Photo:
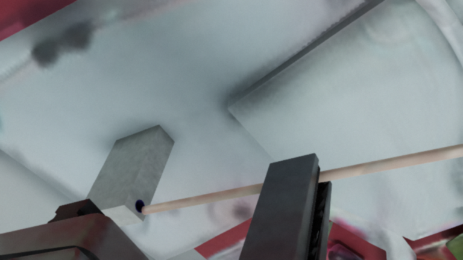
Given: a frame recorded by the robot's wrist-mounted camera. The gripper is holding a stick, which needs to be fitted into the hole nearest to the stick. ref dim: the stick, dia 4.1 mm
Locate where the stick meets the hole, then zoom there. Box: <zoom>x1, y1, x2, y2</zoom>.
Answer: <zoom>100, 160, 200, 260</zoom>
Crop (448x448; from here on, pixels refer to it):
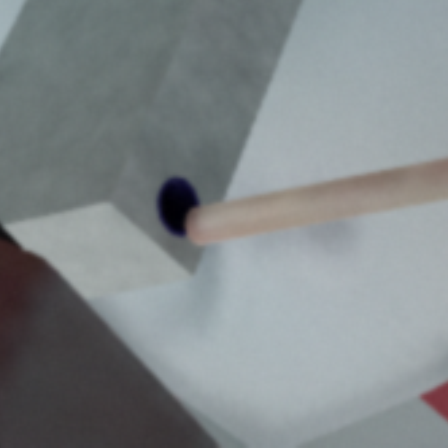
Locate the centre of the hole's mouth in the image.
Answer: (178, 206)
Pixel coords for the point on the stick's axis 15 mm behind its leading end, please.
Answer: (299, 206)
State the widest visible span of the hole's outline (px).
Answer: 50
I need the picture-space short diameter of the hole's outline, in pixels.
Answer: 35
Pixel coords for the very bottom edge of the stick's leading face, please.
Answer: (199, 245)
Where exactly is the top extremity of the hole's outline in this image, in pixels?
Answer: (174, 181)
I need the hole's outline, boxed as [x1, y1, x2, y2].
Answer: [161, 181, 196, 231]
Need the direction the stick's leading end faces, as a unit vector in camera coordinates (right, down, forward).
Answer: [-0.83, 0.23, 0.50]
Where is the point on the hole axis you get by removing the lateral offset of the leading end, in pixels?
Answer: (190, 204)
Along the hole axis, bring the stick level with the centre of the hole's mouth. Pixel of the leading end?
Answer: (183, 229)
